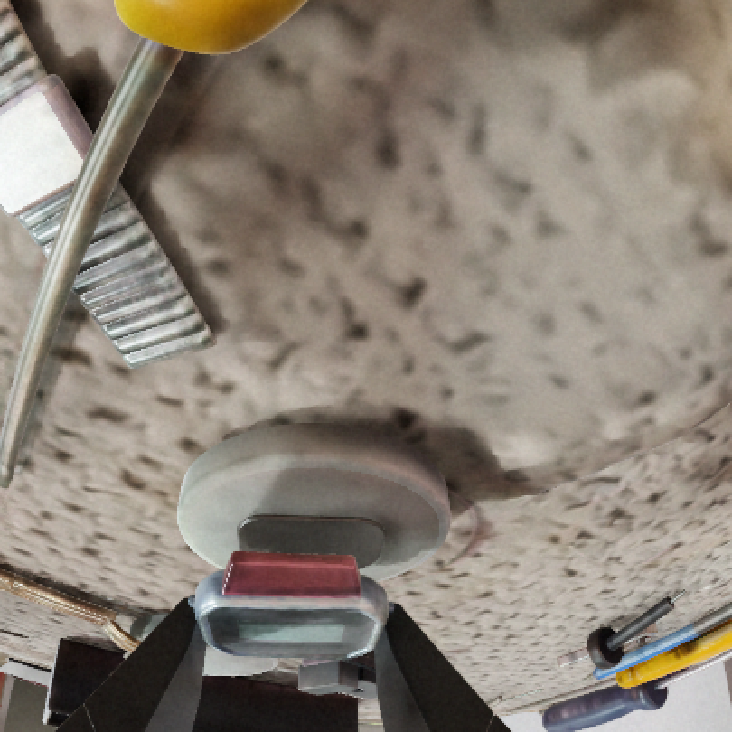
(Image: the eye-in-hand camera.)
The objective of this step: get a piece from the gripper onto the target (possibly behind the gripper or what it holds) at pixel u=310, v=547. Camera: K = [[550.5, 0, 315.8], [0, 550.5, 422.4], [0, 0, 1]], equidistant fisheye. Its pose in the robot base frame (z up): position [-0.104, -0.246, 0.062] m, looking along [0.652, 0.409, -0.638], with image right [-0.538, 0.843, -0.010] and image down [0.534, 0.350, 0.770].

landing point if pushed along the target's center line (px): (293, 545)
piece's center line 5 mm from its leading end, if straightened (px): (290, 624)
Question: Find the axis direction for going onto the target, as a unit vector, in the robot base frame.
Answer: [0.00, 0.00, -1.00]
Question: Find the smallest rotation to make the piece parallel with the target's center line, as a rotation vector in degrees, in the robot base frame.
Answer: [-2, 4, 0]
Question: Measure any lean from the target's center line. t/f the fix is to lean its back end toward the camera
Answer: false
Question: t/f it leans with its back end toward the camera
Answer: true
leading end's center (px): (291, 600)
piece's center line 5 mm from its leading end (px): (290, 624)
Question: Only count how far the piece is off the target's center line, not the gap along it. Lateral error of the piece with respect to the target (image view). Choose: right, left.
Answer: Left
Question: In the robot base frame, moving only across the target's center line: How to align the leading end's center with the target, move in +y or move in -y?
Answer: +y
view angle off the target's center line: 63°
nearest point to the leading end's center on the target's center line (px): (309, 602)
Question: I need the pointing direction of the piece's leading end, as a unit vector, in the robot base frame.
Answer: [0.07, 0.04, -1.00]
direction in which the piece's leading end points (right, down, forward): [0.00, -0.72, 0.69]
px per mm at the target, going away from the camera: 2.2
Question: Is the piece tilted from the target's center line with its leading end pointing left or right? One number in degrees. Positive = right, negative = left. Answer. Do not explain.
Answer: 0
